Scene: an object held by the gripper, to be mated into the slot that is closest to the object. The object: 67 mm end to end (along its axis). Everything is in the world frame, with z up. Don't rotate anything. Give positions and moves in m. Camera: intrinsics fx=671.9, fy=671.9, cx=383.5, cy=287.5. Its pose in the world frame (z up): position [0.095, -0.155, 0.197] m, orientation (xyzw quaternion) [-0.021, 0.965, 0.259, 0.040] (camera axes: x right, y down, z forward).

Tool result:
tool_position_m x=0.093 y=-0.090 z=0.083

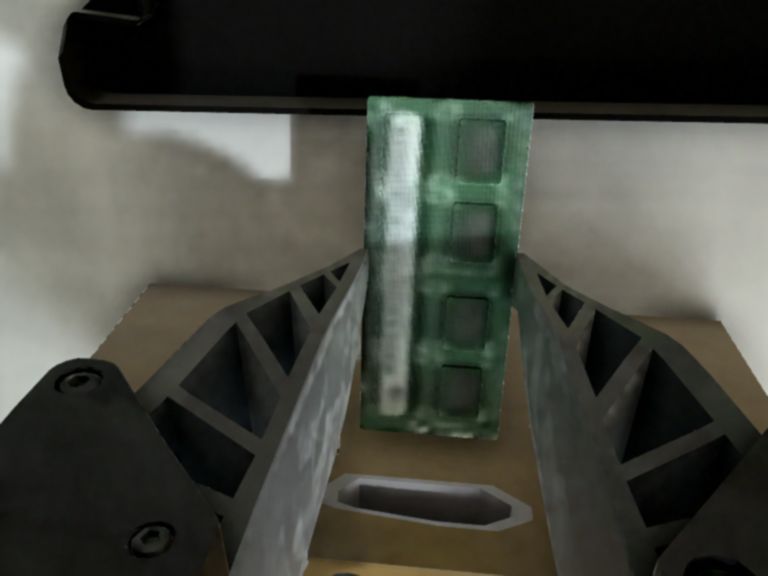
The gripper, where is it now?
x=0.093 y=-0.090 z=0.083

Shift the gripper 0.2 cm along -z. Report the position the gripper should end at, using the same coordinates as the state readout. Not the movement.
x=0.093 y=-0.090 z=0.081

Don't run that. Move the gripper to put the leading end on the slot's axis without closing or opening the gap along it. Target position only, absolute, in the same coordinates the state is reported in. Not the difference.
x=0.093 y=-0.090 z=0.095
